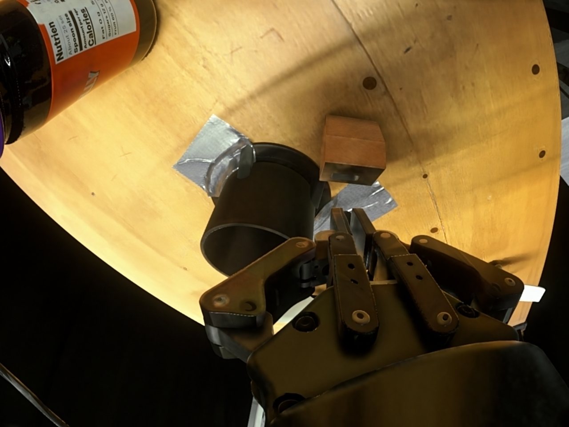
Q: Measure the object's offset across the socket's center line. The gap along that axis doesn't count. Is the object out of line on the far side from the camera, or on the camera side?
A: On the far side from the camera, 12 mm.

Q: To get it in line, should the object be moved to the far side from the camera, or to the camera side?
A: To the camera side, 12 mm.
